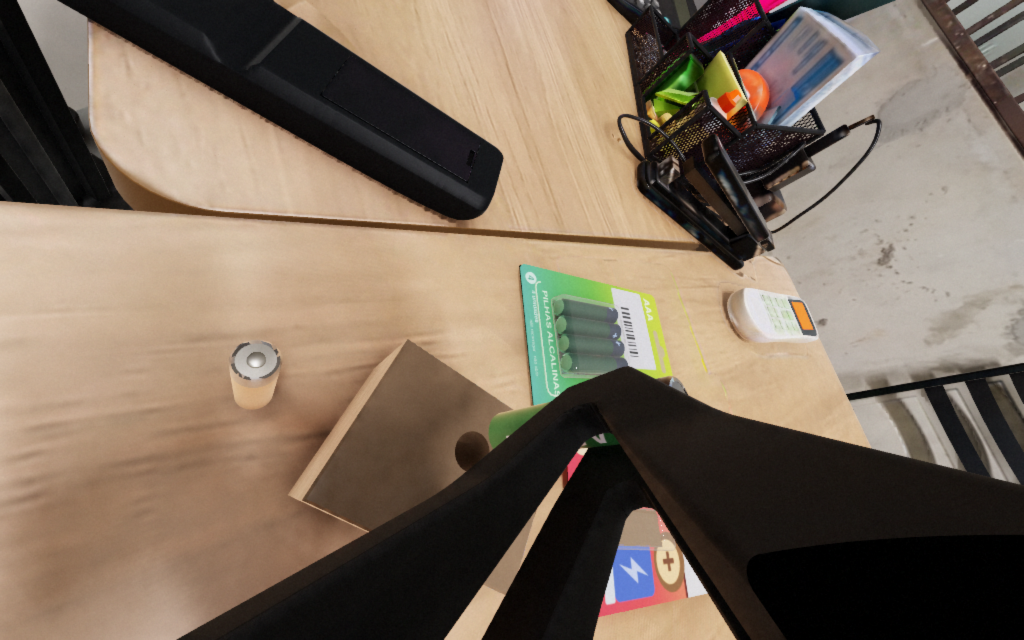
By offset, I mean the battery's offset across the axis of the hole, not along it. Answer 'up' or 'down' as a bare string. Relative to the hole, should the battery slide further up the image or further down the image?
down
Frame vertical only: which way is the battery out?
Toward the top
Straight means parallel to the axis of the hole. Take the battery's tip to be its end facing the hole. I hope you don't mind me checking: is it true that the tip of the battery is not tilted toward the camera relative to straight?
No
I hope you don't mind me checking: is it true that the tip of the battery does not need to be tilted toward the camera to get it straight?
Yes
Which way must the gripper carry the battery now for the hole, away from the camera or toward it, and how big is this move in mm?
Away from the camera, 5.4 mm.
